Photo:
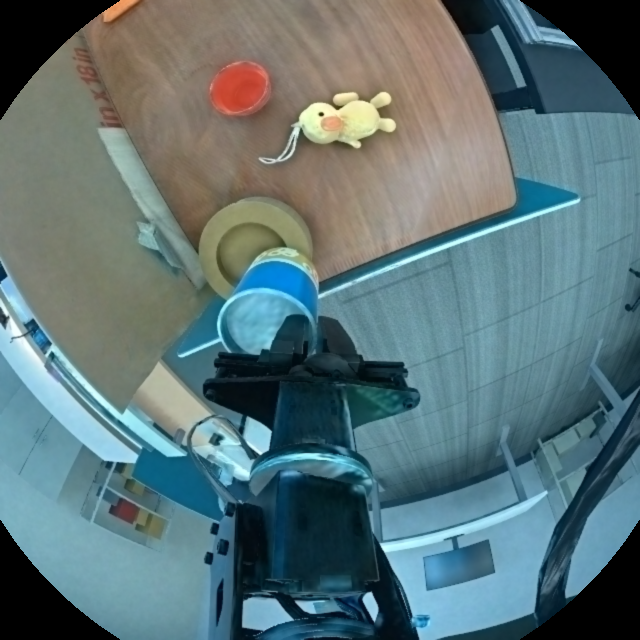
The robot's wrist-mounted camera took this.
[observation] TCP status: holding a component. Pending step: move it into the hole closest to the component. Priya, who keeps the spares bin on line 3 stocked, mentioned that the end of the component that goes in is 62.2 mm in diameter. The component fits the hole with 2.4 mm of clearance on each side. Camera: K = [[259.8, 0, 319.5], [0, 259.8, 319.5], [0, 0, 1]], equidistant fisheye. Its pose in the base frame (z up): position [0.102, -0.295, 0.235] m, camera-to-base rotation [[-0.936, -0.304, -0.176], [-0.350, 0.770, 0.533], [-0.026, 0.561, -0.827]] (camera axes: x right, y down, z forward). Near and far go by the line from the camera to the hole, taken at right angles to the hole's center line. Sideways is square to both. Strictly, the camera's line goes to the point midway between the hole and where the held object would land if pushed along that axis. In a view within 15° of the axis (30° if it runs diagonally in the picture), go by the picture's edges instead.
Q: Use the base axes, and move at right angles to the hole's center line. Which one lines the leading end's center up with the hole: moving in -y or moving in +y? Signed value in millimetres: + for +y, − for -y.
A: -8.7

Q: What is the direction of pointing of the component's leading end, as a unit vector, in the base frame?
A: [0.01, 0.01, -1.00]

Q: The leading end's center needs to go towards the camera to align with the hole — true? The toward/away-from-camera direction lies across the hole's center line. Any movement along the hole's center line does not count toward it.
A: yes

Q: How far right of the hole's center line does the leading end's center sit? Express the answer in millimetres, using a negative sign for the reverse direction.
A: 33.1

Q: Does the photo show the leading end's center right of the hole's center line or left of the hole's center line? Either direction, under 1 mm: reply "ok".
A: right

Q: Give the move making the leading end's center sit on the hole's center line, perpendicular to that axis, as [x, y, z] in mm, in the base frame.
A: [32.1, -8.7, 0.0]

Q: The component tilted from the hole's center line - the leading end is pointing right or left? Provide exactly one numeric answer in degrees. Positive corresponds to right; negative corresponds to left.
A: -0.2

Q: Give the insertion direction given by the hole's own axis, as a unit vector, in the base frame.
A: [0.00, 0.00, -1.00]

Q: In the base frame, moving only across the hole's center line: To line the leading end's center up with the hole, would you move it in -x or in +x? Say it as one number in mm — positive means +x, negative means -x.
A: 32.1
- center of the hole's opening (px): [251, 259]
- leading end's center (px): [283, 281]
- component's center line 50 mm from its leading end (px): [273, 311]
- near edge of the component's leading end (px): [299, 251]
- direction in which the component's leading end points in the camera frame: [0.02, -0.56, 0.83]
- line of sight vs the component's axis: 26.8°
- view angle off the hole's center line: 26.2°
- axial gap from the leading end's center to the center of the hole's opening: 2.7 mm
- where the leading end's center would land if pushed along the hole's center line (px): [283, 279]
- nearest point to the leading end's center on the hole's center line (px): [250, 261]
